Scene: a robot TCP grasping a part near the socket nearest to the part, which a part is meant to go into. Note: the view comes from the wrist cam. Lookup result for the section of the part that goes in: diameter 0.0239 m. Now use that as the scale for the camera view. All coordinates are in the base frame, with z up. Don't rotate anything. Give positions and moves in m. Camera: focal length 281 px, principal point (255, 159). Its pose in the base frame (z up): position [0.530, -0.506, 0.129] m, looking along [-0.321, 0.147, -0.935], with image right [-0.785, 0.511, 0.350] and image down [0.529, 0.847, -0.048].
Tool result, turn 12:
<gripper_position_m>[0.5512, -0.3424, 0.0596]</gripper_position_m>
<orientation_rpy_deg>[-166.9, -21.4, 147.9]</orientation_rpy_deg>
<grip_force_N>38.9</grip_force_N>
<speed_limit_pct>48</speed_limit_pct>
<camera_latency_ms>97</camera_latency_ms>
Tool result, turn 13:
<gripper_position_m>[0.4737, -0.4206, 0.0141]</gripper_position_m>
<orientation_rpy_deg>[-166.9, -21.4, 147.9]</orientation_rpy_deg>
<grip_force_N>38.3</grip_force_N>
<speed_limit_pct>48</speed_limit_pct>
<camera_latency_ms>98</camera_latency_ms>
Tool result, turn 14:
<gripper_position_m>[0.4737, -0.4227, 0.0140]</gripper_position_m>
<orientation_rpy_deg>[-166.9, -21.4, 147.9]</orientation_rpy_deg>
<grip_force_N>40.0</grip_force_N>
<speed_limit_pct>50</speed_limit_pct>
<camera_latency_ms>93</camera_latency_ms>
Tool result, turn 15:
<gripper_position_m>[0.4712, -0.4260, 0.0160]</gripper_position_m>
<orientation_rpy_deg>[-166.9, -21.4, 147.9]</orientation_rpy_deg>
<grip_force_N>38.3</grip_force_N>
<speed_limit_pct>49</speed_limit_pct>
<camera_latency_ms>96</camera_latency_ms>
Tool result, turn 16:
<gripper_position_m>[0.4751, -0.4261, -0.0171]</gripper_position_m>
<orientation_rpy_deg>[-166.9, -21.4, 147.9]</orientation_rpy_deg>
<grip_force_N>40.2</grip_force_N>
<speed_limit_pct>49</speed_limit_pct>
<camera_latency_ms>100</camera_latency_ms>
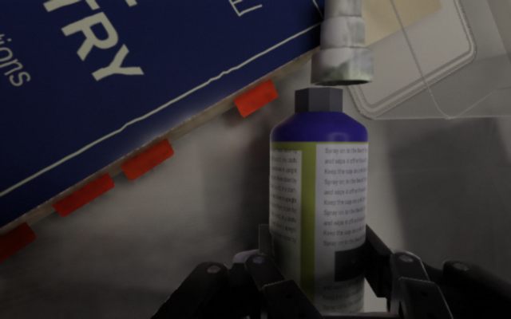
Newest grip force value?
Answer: 40.2 N
